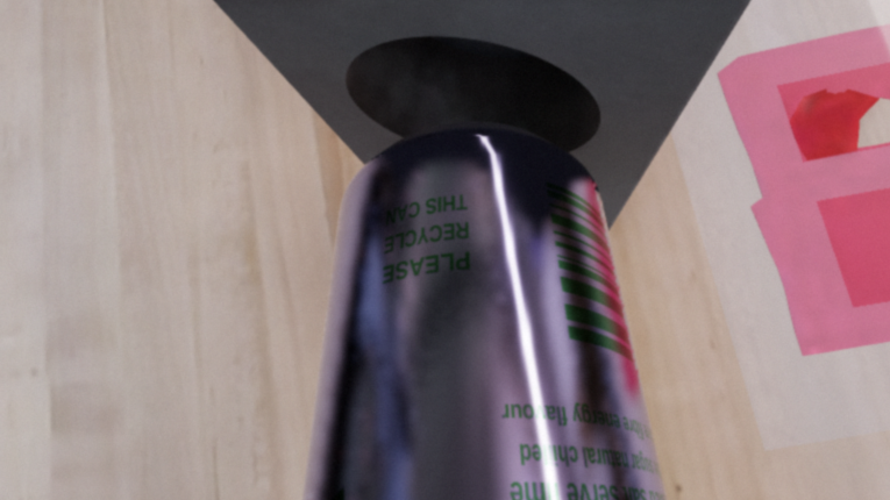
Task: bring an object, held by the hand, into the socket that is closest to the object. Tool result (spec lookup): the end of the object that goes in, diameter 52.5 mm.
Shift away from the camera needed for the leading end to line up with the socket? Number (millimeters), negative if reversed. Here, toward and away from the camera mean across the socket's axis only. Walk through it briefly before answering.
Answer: Leading end at (468, 197), socket at (470, 112)
Gap along the axis ≈ 18.7 mm
Pushed straight in, it lands at (483, 115)
Its miss has a component of 0.9 px away from the camera
Scale that way ≈ 1.99 px/mm
Offset = 0.9 / 1.99 = 0.5 mm
Answer: -0.5
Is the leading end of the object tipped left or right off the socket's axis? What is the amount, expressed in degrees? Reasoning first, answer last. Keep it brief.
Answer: Leading end at (468, 197)
50 mm back along its center line: (478, 444)
If it were straight, that would be at (423, 439)
The difference has a component of 47.2 px right
At about 5.62 px/mm, that's 47.2 / 5.62 = 8.4 mm
Its tail end leans asin(8.4 / 50) = 10° that way, so its leading end points left
Answer: 10° left
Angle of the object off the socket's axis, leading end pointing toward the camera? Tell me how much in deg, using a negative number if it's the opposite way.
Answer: -23
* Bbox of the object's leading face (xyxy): [361, 117, 576, 253]
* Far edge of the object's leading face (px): (463, 253)
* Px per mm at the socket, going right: 4.6
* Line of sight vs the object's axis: 52°
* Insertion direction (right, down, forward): [0.18, -0.97, 0.16]
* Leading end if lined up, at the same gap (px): (455, 194)
